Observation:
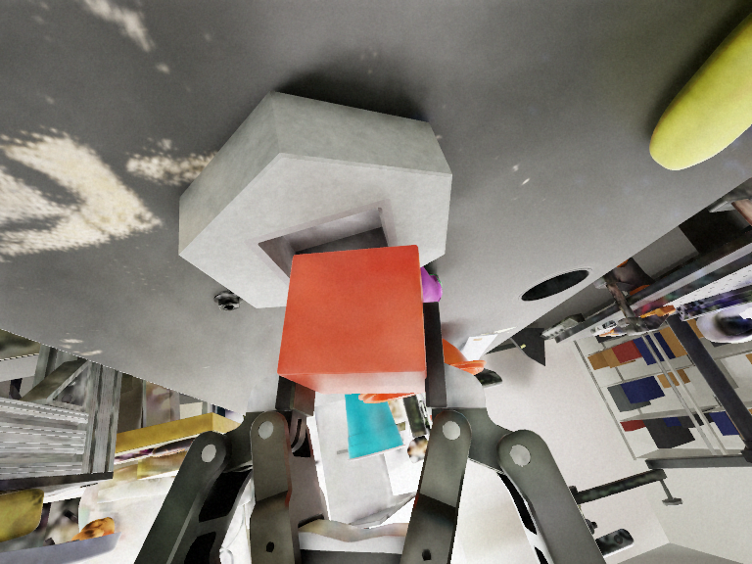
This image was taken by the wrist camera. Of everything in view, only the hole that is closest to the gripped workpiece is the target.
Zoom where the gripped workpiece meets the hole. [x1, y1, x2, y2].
[160, 160, 460, 460]
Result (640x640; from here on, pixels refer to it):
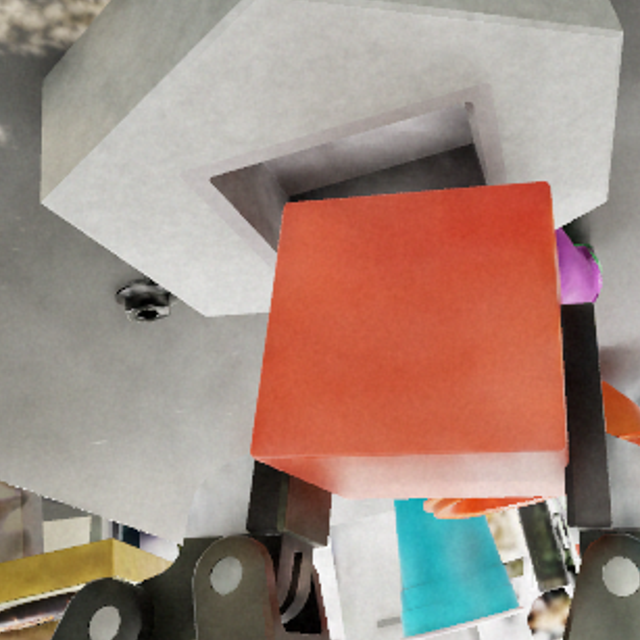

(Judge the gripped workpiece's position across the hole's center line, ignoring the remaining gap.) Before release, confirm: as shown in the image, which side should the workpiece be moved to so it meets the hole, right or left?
Left

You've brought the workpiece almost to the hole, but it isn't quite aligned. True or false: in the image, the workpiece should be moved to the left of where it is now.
True

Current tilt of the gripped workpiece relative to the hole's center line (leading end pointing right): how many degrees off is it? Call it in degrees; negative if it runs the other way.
14

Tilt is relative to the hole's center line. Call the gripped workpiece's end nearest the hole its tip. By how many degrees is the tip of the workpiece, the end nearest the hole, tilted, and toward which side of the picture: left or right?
14° to the right

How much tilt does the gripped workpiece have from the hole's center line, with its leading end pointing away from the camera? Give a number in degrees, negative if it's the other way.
1

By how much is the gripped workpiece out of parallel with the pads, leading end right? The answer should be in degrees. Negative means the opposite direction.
0
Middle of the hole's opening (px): [373, 204]
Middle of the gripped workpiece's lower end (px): [438, 250]
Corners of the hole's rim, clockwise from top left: [206, 178], [472, 100], [498, 223], [301, 279]
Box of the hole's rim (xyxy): [206, 100, 498, 279]
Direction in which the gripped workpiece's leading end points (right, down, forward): [0.01, -0.90, 0.44]
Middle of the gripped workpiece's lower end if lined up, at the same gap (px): [386, 262]
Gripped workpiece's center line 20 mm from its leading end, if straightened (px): [462, 343]
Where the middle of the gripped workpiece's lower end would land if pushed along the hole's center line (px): [423, 192]
